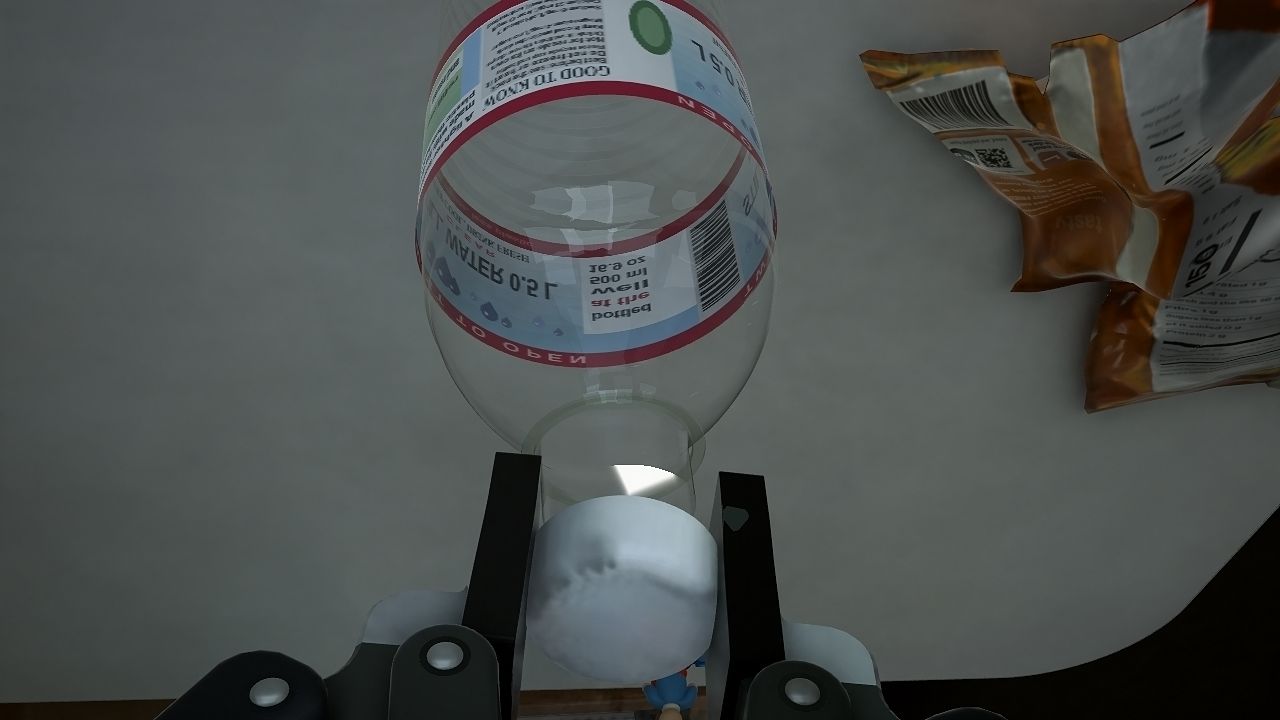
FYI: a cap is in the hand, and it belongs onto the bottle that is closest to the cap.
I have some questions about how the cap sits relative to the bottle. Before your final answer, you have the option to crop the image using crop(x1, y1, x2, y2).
crop(470, 380, 790, 700)
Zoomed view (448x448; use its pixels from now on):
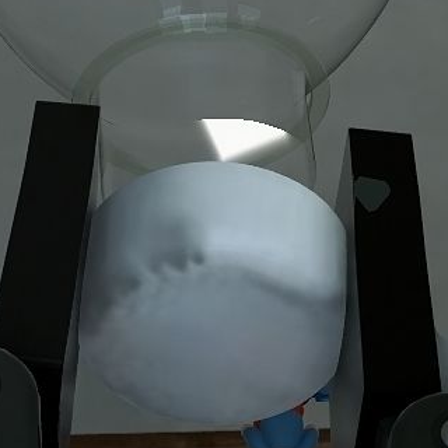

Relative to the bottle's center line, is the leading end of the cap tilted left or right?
Right

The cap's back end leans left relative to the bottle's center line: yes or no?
Yes

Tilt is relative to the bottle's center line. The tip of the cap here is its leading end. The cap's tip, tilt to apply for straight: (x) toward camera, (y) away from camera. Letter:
x

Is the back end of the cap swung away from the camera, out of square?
No

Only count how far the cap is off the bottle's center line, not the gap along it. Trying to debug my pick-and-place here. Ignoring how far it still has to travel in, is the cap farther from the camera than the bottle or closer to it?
Farther

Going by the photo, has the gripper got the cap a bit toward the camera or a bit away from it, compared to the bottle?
A bit away from the camera, 7.3 mm.
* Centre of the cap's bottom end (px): (215, 257)
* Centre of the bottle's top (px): (209, 184)
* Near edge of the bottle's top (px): (202, 118)
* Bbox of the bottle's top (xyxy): [99, 118, 317, 244]
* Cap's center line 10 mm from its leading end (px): (213, 331)
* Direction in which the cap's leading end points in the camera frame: [0.01, -0.60, 0.80]
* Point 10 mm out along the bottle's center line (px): (217, 267)
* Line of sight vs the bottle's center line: 55°
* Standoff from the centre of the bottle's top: 4.3 mm
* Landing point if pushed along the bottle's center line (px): (212, 223)
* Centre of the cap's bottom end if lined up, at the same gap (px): (212, 218)
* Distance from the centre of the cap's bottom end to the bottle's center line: 7.3 mm
